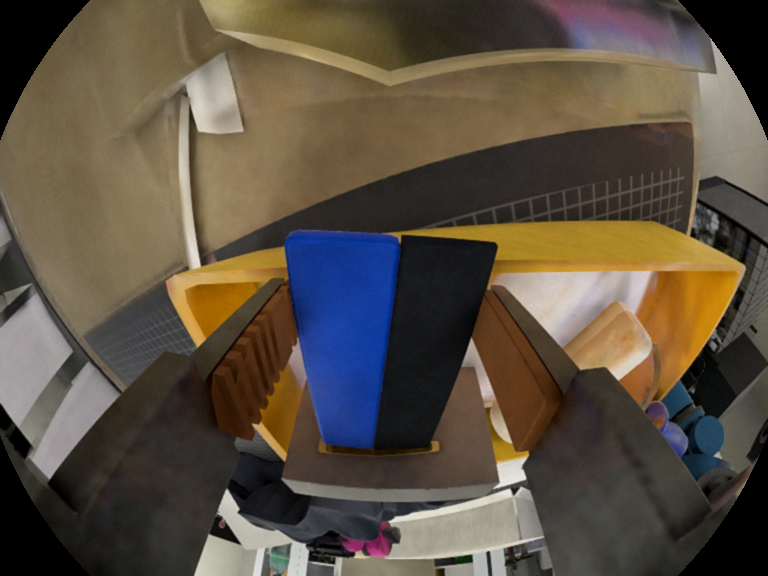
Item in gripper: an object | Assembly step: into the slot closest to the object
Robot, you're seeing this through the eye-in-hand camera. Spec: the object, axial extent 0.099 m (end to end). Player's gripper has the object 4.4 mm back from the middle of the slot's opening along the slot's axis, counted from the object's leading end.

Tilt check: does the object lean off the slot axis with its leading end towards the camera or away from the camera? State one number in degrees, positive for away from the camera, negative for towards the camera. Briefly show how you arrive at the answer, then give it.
If it were straight, the object would be seen about 24° from end-on
It's seen about 24° from end-on
Its rear end leans 24 - 24 = 0°
Answer: 0
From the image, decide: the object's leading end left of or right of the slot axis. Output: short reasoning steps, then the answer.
Leading end at (376, 445), slot at (378, 448)
Gap along the axis ≈ 4.4 mm
Pushed straight in, it lands at (376, 448)
Its miss has a component of 1.9 px left
Scale that way ≈ 2.17 px/mm
Offset = 1.9 / 2.17 = 0.9 mm
Answer: left
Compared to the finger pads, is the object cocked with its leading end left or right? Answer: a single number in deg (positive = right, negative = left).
-3
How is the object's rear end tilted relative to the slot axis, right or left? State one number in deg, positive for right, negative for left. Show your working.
Leading end at (376, 445)
50 mm back along its center line: (385, 381)
If it were straight, that would be at (373, 379)
The difference has a component of 11.2 px right
At about 3.18 px/mm, that's 11.2 / 3.18 = 3.5 mm
Its rear end leans asin(3.5 / 50) = 4° that way, so its leading end points left
Answer: +4
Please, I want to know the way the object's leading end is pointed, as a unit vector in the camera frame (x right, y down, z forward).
[-0.07, 0.82, 0.57]
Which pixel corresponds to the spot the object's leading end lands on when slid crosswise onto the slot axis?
(378, 444)
